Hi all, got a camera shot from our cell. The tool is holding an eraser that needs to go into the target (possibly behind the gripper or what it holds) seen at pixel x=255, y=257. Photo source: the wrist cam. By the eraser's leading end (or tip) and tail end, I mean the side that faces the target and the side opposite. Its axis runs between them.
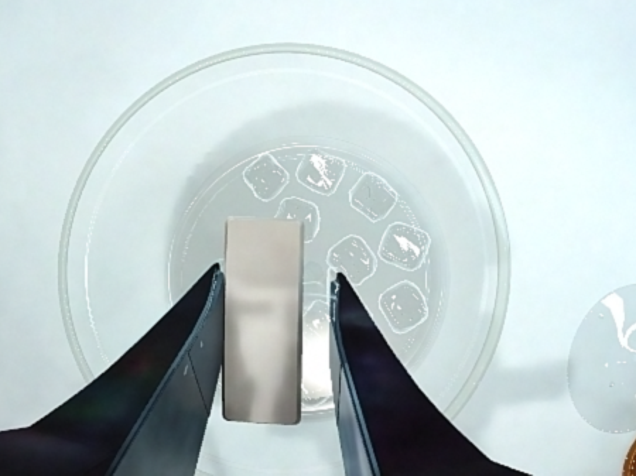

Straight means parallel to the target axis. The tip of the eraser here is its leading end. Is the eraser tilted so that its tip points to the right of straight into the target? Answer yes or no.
no
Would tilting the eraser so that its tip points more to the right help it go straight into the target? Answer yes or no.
yes
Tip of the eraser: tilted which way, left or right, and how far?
8° to the left
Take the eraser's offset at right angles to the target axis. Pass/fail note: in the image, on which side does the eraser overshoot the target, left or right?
Right
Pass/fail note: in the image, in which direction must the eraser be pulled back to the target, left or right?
Left
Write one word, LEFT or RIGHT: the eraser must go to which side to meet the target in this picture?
LEFT
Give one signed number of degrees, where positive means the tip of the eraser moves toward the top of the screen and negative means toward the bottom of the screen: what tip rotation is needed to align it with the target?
-7
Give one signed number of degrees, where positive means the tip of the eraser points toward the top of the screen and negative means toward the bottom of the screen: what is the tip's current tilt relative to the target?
7
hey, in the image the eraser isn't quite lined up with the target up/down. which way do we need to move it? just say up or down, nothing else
up
